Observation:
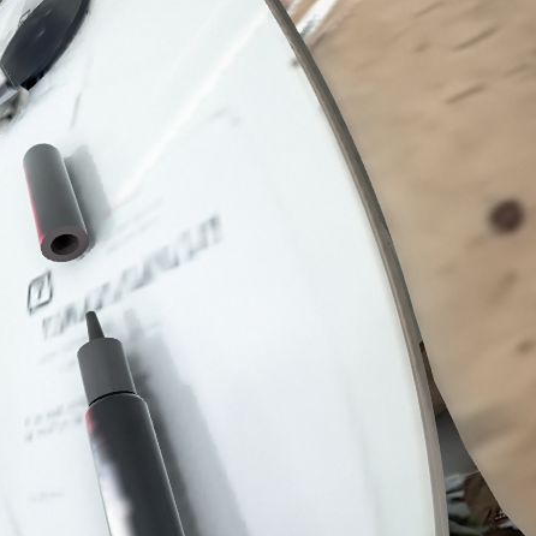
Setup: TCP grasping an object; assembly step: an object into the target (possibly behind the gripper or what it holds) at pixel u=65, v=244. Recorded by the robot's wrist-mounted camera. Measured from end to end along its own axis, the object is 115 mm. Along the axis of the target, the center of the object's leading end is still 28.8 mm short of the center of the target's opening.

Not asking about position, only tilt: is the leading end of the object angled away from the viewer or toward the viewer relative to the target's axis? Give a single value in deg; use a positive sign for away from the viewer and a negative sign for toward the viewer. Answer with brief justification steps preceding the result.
If it were straight, the object would be seen about 55° from end-on
It's seen about 52° from end-on
Its back end leans 55 - 52 = 3° toward the viewer, so its leading end points away from the viewer
Answer: +3
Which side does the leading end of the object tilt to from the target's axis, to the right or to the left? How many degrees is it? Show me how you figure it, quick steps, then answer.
Leading end at (90, 313)
50 mm back along its center line: (136, 495)
If it were straight, that would be at (142, 496)
The difference has a component of 5.6 px to the left
At about 4.82 px/mm, that's 5.6 / 4.82 = 1.2 mm
Its back end leans asin(1.2 / 50) = 1° that way, so its leading end points to the right
Answer: Right, 1°
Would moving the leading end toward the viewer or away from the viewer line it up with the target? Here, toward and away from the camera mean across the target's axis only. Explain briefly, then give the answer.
Leading end at (90, 313), target at (65, 244)
Gap along the axis ≈ 28.8 mm
Pushed straight in, it lands at (69, 238)
Its miss has a component of 4.5 px toward the viewer
Scale that way ≈ 2.29 px/mm
Offset = 4.5 / 2.29 = 2.0 mm
Answer: Away
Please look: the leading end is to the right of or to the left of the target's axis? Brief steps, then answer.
Leading end at (90, 313), target at (65, 244)
Gap along the axis ≈ 28.8 mm
Pushed straight in, it lands at (69, 238)
Its miss has a component of 5.6 px to the right
Scale that way ≈ 3.27 px/mm
Offset = 5.6 / 3.27 = 1.7 mm
Answer: Right
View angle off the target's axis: 46°
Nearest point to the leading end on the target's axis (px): (85, 319)
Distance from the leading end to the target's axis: 2.6 mm
